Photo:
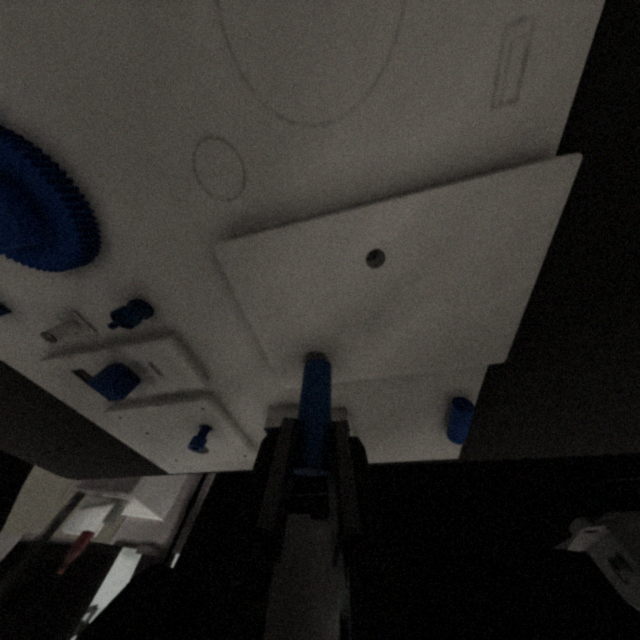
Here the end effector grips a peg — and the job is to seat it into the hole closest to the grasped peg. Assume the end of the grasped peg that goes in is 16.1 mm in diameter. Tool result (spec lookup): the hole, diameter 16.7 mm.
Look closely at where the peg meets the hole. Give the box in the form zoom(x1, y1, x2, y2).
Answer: zoom(200, 300, 430, 530)
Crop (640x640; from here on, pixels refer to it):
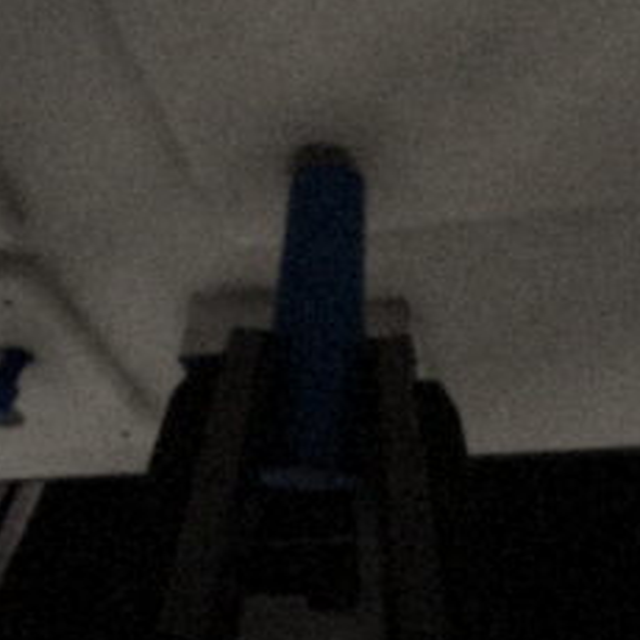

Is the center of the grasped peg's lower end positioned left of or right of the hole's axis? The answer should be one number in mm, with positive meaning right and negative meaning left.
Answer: 1.7

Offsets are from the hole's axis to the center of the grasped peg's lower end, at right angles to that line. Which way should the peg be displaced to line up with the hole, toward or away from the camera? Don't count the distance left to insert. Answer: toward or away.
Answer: away

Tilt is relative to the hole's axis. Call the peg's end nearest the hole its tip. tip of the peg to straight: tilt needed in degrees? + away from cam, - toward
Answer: +10.0°

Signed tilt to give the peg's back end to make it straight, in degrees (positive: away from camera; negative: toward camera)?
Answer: -10.0°

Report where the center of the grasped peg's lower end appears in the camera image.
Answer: (328,182)

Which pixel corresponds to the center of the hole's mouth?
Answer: (321,170)

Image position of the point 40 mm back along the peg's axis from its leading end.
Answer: (314,399)

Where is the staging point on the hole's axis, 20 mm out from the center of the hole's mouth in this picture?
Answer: (315,238)

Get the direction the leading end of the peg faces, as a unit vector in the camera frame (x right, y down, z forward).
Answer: [0.04, -0.67, 0.74]

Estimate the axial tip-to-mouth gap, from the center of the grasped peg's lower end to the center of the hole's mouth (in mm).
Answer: 12.2 mm

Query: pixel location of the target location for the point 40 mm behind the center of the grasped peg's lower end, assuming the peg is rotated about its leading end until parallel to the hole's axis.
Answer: (315,380)

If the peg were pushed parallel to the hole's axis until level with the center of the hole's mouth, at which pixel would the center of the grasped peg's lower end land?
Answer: (330,144)

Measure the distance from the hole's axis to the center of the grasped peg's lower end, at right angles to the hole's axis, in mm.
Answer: 8.6 mm
